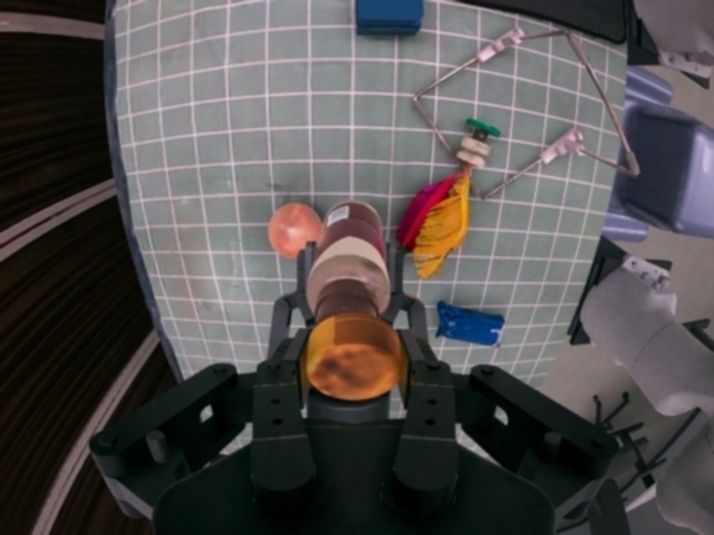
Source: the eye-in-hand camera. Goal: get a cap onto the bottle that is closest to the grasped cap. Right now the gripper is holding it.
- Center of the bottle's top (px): (345, 333)
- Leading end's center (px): (354, 346)
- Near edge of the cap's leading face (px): (355, 312)
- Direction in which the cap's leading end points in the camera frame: [-0.01, -0.56, 0.83]
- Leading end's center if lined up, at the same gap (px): (343, 376)
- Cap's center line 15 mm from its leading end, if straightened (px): (354, 370)
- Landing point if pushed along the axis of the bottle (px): (354, 304)
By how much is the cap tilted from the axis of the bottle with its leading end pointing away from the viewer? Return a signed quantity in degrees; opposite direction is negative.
-7
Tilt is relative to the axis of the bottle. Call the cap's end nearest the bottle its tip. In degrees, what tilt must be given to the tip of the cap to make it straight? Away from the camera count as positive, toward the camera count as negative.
+7°
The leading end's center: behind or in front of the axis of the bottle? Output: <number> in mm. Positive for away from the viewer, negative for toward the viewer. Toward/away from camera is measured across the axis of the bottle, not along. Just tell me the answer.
-20
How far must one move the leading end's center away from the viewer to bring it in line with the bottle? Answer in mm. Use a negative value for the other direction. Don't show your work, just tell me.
20
